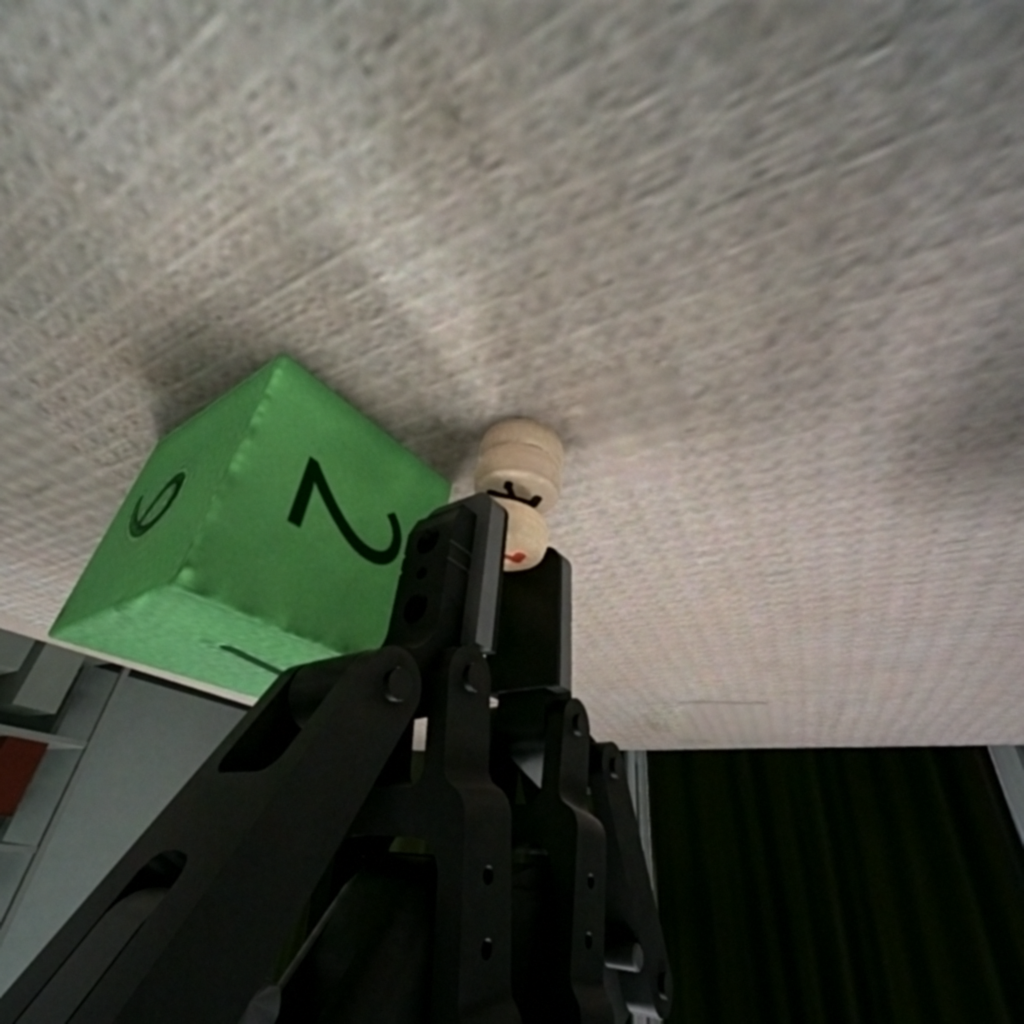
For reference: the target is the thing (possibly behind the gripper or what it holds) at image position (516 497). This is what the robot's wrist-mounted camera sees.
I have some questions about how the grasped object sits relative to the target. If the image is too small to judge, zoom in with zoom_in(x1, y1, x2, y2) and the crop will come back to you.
zoom_in(430, 410, 610, 590)
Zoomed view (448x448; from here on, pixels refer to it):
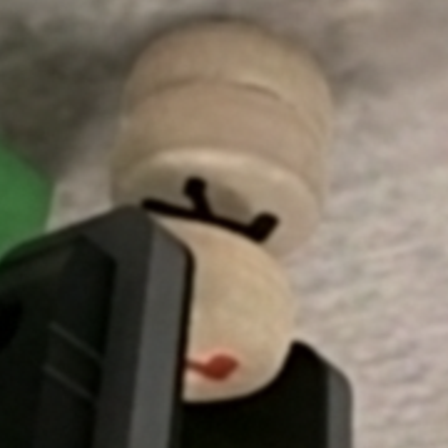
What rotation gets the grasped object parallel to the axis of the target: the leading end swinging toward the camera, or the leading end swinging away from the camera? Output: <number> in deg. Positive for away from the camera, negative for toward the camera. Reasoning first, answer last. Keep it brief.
Leading end at [183, 272]
10 mm back along its center line: [169, 355]
If it were straight, that would be at [174, 353]
The difference has a component of 2.1 px away from the camera
At about 4.61 px/mm, that's 2.1 / 4.61 = 0.5 mm
Its back end leans asin(0.5 / 10) = 3° that way, so its leading end points toward the camera
=> 3
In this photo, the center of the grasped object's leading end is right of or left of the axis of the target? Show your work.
Leading end at [183, 272], target at [214, 217]
Gap along the axis ≈ 7.5 mm
Pushed straight on, it lands at [189, 215]
Its miss has a component of 25.1 px left
Scale that way ≈ 9.01 px/mm
Offset = 25.1 / 9.01 = 2.8 mm
=> Left
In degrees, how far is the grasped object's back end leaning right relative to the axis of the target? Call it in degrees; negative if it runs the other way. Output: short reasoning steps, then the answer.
Leading end at [183, 272]
10 mm back along its center line: [169, 355]
If it were straight, that would be at [174, 353]
The difference has a component of 4.7 px left
At about 9.61 px/mm, that's 4.7 / 9.61 = 0.5 mm
Its back end leans asin(0.5 / 10) = 3° that way, so its leading end points right
=> -3
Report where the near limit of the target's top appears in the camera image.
[221, 153]
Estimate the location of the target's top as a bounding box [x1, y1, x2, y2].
[109, 153, 320, 274]
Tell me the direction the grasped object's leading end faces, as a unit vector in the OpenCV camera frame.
[0.13, -0.85, 0.50]
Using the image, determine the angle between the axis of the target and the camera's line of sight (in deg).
56 degrees
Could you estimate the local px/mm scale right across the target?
9.0
